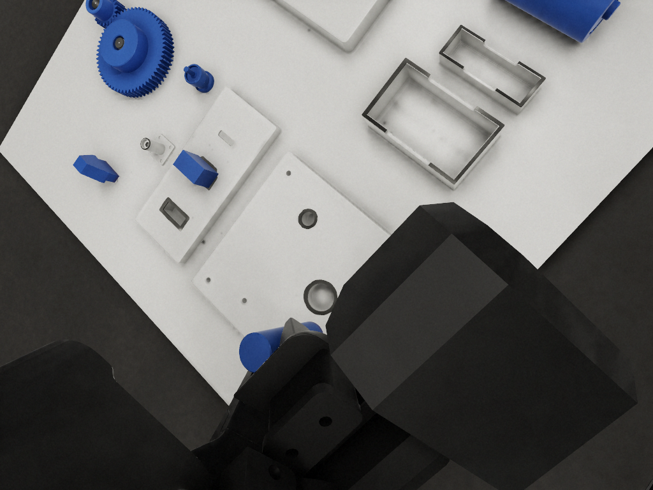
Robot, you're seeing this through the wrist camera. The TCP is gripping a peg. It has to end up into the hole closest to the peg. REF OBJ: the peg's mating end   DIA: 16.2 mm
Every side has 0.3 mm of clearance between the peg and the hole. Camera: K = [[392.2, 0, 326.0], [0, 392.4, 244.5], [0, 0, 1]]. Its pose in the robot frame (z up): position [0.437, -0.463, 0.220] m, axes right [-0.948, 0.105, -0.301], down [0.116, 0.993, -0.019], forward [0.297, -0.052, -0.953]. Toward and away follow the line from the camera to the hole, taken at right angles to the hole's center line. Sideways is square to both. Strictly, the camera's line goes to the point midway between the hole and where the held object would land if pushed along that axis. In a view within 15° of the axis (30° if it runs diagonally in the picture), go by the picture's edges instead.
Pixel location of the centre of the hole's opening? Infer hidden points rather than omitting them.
(320, 297)
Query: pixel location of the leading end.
(310, 337)
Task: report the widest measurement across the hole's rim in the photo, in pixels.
28
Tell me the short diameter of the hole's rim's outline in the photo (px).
26
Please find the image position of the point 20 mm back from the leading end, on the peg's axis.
(290, 342)
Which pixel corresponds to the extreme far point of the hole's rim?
(308, 303)
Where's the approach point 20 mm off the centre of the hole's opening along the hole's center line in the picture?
(309, 301)
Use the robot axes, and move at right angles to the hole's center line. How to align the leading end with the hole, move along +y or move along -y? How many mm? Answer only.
17.1 mm -y
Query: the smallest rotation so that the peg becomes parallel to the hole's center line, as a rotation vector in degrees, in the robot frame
[-4, -7, 0]
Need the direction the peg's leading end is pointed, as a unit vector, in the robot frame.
[-0.13, 0.08, -0.99]
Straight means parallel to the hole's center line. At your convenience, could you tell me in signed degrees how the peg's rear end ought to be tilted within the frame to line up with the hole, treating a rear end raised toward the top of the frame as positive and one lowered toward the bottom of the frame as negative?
-7°
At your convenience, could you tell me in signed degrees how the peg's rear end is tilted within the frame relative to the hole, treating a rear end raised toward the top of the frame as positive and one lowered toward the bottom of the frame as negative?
+7°
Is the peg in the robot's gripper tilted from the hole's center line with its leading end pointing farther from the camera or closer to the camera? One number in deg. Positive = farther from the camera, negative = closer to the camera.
-5
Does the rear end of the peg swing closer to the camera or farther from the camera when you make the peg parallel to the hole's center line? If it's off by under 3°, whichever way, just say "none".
closer
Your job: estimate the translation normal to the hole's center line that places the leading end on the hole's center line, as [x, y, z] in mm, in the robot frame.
[4.6, -17.1, 0.0]
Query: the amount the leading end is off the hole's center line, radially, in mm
17.7
